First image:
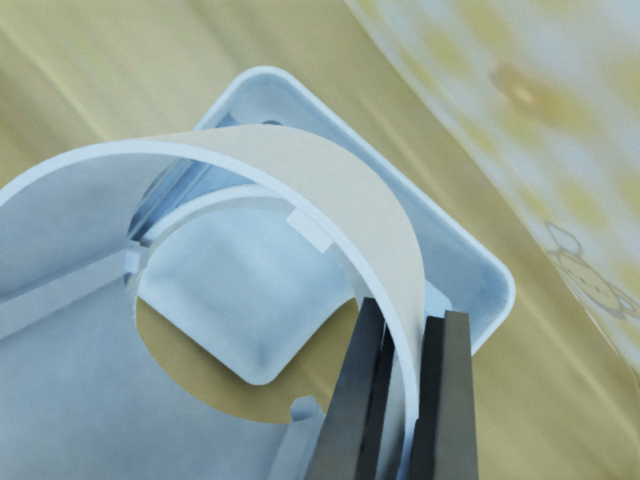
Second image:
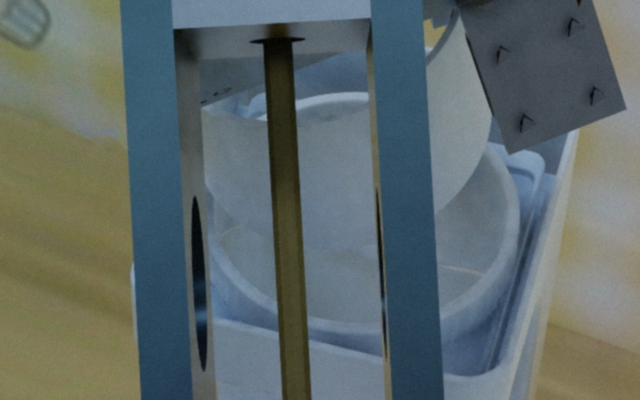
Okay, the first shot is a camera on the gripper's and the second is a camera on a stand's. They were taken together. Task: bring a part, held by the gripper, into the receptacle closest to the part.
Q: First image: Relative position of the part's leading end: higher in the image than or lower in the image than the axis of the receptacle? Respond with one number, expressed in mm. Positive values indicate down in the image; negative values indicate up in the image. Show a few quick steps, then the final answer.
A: Leading end at [263, 285], receptacle at [269, 326]
Gap along the axis ≈ 13.3 mm
Pushed straight in, it lands at [264, 276]
Its miss has a component of 50.3 px up in the image
Scale that way ≈ 3.46 px/mm
Offset = 50.3 / 3.46 = 14.5 mm
Final answer: -14.5

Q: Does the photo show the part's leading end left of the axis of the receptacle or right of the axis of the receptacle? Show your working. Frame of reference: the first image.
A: Leading end at [263, 285], receptacle at [269, 326]
Gap along the axis ≈ 13.3 mm
Pushed straight in, it lands at [264, 276]
Its miss has a component of 4.1 px left
Scale that way ≈ 3.55 px/mm
Offset = 4.1 / 3.55 = 1.2 mm
Final answer: Left

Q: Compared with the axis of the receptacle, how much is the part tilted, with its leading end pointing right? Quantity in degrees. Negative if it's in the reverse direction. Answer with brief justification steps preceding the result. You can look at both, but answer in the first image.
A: Leading end at [263, 285]
50 mm back along its center line: [188, 367]
If it were straight, that would be at [257, 341]
The difference has a component of 70.5 px left
At about 5.64 px/mm, that's 70.5 / 5.64 = 12.5 mm
Its back end leans asin(12.5 / 50) = 14° that way, so its leading end points right
Final answer: 14

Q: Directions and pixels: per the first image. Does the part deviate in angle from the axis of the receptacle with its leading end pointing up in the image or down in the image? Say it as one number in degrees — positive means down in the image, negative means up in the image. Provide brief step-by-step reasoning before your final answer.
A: Leading end at [263, 285]
50 mm back along its center line: [188, 367]
If it were straight, that would be at [257, 341]
The difference has a component of 27.4 px down in the image
At about 5.42 px/mm, that's 27.4 / 5.42 = 5.1 mm
Its back end leans asin(5.1 / 50) = 6° that way, so its leading end points up in the image
Final answer: -6
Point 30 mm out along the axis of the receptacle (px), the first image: [267, 360]
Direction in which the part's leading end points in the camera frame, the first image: [0.18, -0.22, 0.96]
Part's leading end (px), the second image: [340, 116]
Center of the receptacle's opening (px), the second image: [365, 183]
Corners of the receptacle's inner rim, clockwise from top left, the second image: [254, 13], [583, 83], [497, 385], [125, 294]
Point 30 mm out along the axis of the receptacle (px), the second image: [369, 108]
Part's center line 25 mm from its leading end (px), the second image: [325, 66]
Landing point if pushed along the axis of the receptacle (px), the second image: [339, 149]

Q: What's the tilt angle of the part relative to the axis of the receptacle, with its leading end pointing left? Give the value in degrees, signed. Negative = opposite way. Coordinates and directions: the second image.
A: -10

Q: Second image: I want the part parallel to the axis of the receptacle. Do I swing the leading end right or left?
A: Left
